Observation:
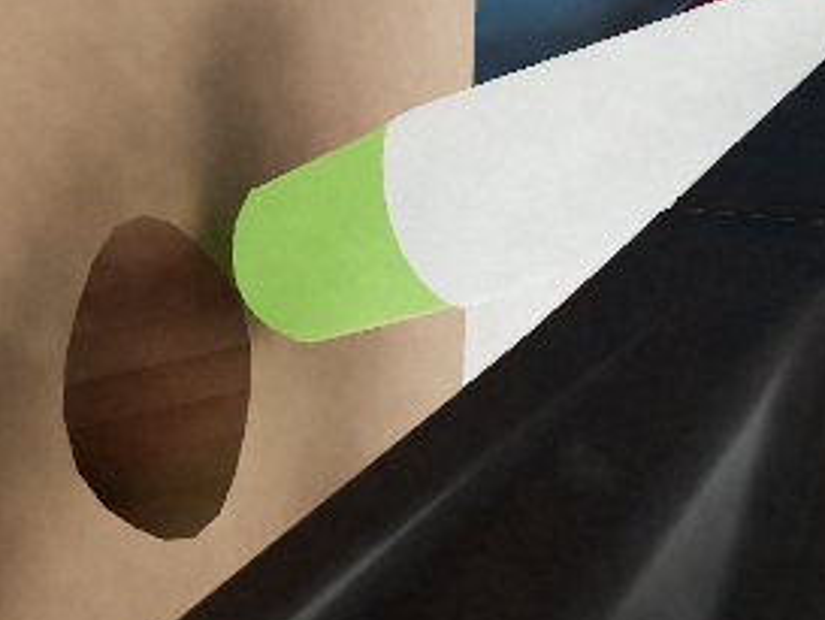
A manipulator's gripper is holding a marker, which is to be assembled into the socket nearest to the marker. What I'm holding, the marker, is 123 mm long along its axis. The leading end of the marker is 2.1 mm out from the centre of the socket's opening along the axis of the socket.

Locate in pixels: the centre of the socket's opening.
[168, 374]
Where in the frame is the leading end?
[271, 269]
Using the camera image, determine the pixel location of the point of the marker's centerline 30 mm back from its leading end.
[747, 96]
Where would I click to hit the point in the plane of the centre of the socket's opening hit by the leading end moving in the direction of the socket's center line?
[235, 277]
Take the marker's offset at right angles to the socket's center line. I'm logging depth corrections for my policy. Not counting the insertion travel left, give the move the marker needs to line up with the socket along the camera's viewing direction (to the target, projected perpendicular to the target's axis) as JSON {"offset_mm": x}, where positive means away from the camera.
{"offset_mm": -7.8}
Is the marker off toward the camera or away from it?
away
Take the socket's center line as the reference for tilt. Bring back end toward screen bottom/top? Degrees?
Toward screen bottom, 8°
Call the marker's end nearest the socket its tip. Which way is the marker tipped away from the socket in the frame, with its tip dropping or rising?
dropping
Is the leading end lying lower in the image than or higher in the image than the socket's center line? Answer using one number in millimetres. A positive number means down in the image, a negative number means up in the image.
-4.5
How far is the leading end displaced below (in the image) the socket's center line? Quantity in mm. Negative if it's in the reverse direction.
-4.5
